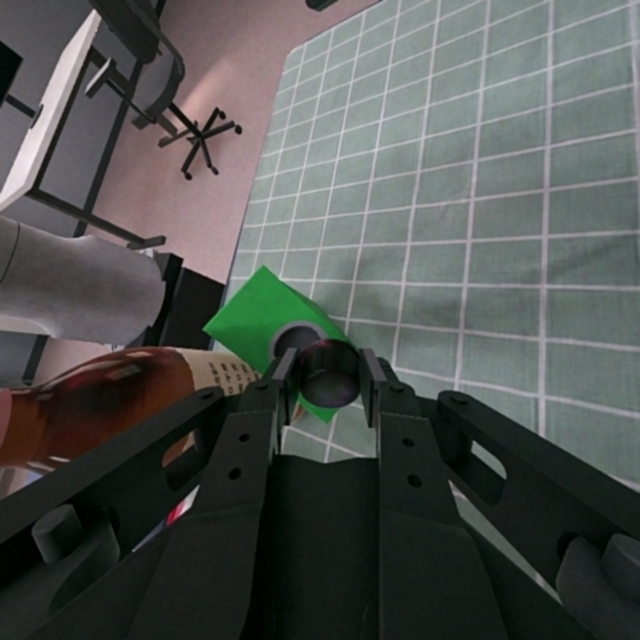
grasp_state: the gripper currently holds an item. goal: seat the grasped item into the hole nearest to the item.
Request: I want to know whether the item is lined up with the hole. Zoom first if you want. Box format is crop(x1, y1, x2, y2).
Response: crop(230, 290, 360, 420)
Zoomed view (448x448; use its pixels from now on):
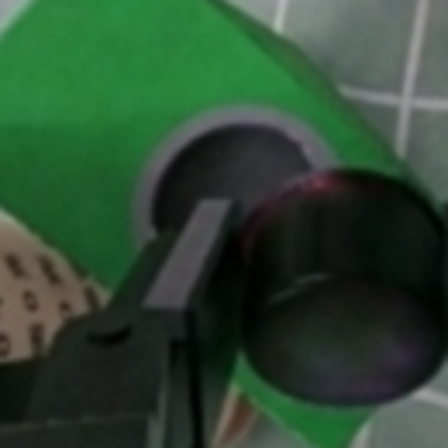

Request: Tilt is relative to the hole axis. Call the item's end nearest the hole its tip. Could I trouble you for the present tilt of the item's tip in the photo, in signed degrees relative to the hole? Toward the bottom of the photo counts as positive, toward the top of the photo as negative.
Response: -32°

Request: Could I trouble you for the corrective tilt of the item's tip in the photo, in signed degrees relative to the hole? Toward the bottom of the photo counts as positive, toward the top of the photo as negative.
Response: +32°

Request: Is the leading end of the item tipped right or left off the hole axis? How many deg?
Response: right, 13°

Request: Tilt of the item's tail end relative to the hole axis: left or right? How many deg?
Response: left, 13°
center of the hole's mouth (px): (244, 214)
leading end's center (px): (343, 243)
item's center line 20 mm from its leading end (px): (344, 347)
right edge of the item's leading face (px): (444, 254)
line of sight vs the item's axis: 46°
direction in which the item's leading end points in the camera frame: [0.03, -0.59, 0.81]

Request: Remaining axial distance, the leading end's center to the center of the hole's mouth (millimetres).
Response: Can't tell exactly when looking along the axis: about 20 to 36 mm. A side view would settle it.
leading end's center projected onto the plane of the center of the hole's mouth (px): (307, 209)
